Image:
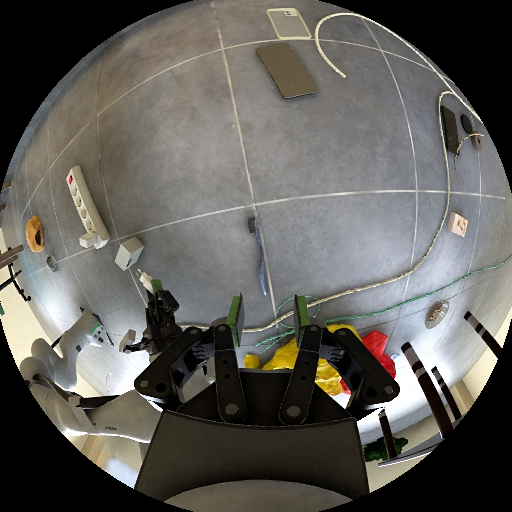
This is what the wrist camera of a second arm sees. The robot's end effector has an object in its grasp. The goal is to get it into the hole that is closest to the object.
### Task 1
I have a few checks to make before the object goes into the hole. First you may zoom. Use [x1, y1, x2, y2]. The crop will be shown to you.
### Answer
[80, 230, 180, 330]
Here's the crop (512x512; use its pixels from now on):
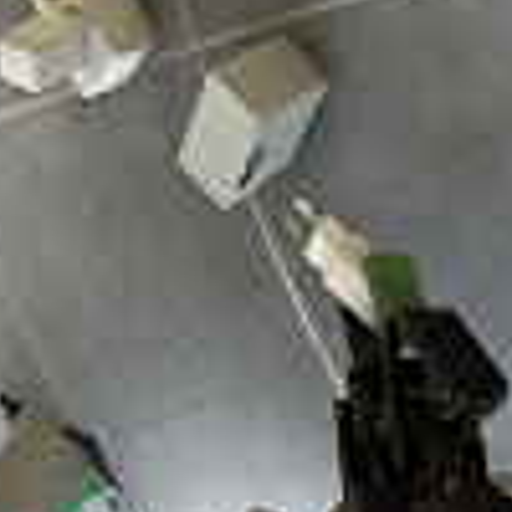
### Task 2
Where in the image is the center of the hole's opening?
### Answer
(250,168)
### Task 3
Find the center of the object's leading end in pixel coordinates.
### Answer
(292,211)
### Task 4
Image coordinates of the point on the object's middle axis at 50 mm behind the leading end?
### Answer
(363,280)
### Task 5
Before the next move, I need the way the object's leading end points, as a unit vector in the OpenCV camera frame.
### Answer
[-0.72, -0.67, -0.20]
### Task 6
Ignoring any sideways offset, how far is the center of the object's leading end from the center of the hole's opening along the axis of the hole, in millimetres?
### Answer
Unclear from this far: probably 0 to 42 mm. A closer look would help.
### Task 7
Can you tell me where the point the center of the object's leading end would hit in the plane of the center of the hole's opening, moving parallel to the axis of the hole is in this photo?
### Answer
(248,166)
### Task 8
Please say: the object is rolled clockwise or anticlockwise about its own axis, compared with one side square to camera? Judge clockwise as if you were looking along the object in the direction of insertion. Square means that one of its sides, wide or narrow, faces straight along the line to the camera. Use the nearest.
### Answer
Clockwise
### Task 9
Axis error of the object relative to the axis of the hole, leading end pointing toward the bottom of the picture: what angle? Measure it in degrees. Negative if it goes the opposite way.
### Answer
-1
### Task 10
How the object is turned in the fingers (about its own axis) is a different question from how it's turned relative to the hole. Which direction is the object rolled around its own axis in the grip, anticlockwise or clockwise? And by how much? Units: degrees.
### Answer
Can't tell exactly from this view: probably between 24° clockwise and 15° anticlockwise. A closer look or another angle would help.
